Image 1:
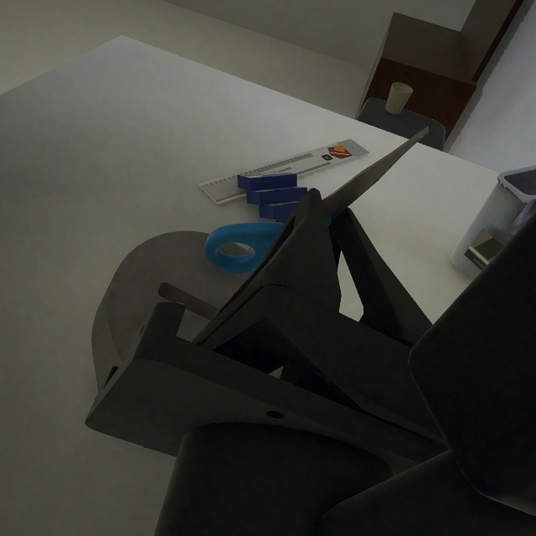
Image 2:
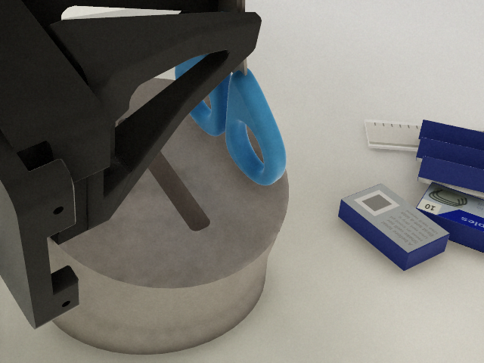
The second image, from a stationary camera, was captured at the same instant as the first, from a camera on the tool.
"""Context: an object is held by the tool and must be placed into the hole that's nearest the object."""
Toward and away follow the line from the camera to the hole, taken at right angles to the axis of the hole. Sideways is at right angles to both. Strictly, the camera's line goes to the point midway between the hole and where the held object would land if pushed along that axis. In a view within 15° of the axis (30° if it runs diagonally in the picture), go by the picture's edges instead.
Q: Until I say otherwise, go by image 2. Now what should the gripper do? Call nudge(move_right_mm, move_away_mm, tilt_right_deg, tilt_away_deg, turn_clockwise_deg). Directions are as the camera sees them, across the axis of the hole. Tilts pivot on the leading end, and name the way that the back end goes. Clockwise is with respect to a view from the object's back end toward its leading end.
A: nudge(-24.0, -11.5, 9, 8, 6)
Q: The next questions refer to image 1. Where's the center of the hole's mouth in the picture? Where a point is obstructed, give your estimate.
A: [213, 314]
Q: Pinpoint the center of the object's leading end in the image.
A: [247, 274]
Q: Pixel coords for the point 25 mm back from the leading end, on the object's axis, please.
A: [267, 258]
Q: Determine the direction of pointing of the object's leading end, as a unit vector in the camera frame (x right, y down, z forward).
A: [-0.45, 0.35, 0.82]
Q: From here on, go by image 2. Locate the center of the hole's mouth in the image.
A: [162, 171]
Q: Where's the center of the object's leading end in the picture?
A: [228, 146]
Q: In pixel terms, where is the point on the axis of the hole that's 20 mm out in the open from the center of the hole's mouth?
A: [168, 140]
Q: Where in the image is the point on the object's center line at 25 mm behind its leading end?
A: [228, 110]
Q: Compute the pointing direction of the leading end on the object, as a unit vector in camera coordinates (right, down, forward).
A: [-0.03, 0.51, 0.86]
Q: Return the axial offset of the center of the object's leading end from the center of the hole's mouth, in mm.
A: 12
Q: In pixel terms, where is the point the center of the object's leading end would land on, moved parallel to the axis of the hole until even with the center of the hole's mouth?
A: [222, 163]
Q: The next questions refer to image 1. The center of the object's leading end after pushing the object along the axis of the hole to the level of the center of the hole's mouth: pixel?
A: [238, 285]
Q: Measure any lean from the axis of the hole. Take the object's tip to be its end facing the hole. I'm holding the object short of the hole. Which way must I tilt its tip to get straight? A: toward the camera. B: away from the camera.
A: A
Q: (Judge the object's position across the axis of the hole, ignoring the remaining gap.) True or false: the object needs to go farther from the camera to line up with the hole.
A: False
